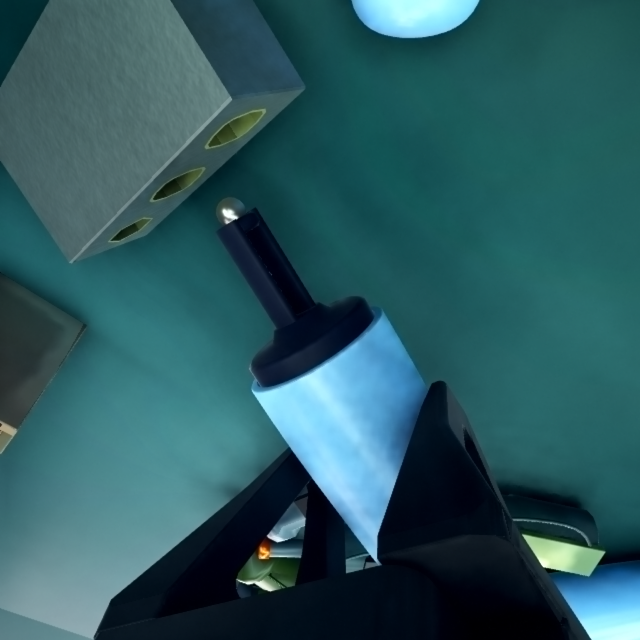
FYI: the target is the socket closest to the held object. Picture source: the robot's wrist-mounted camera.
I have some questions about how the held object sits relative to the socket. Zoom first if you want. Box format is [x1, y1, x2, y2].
[90, 50, 340, 300]
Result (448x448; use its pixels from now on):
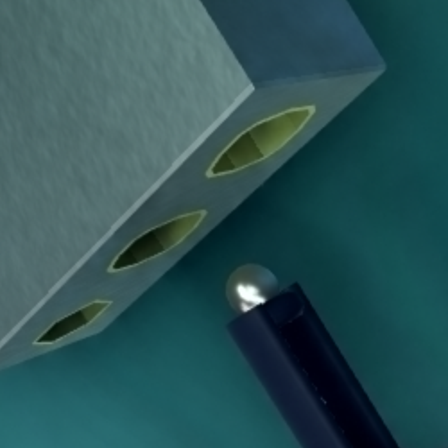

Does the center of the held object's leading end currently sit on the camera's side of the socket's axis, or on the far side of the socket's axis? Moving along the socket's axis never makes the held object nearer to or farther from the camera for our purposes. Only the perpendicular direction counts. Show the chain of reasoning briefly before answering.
Leading end at (238, 267), socket at (157, 241)
Gap along the axis ≈ 9.3 mm
Pushed straight in, it lands at (201, 210)
Its miss has a component of 3.4 px towards the camera
Scale that way ≈ 1.74 px/mm
Offset = 3.4 / 1.74 = 2.0 mm
So: camera's side

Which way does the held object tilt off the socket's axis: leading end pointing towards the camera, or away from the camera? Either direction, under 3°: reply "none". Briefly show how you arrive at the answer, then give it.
If it were straight, the held object would be seen about 80° from end-on
It's seen about 86° from end-on
Its rear end leans 86 - 80 = 6° away from the camera, so its leading end points towards the camera
So: towards

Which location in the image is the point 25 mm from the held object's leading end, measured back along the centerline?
(333, 419)

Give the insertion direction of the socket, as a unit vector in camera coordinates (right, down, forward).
[-0.53, -0.84, -0.09]

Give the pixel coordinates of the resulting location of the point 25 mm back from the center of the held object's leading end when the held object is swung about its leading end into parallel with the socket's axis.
(335, 419)
